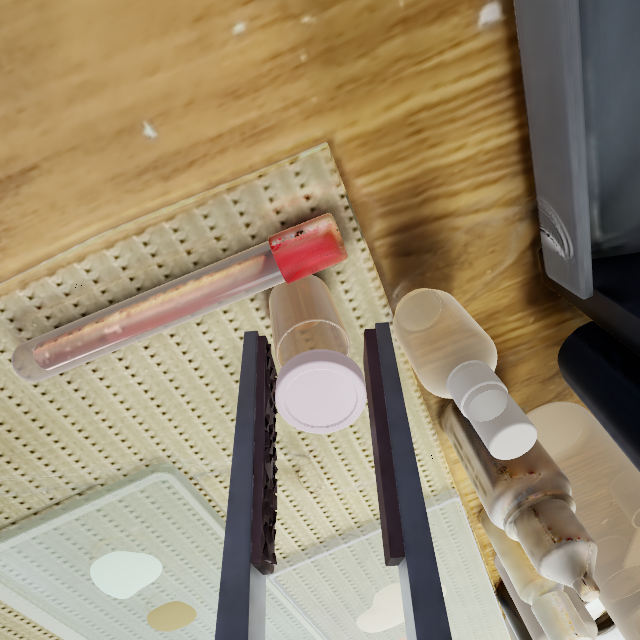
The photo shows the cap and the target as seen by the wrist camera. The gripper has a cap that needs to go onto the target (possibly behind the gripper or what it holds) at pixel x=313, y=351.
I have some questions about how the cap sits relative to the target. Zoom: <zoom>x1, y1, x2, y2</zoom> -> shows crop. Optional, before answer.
<zoom>220, 270, 400, 450</zoom>
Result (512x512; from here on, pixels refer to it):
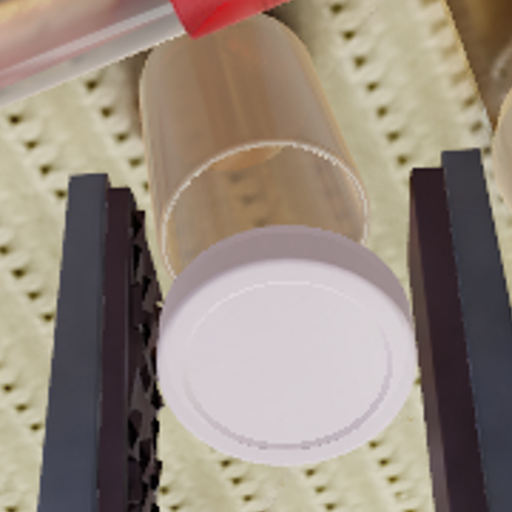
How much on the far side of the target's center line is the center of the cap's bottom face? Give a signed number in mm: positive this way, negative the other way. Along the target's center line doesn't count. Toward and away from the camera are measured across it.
4
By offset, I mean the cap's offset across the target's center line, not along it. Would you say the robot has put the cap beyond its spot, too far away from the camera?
Yes
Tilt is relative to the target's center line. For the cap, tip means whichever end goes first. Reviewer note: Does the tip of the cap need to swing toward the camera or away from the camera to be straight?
The tip needs to swing 4° toward the camera.
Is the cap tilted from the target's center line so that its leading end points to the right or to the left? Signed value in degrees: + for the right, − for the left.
9
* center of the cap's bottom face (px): (285, 330)
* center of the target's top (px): (265, 232)
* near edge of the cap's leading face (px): (258, 225)
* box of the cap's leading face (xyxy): [159, 223, 412, 429]
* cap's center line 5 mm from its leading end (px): (286, 364)
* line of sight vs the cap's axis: 37°
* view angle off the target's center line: 35°
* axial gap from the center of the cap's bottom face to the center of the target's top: 10 mm
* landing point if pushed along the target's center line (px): (268, 266)
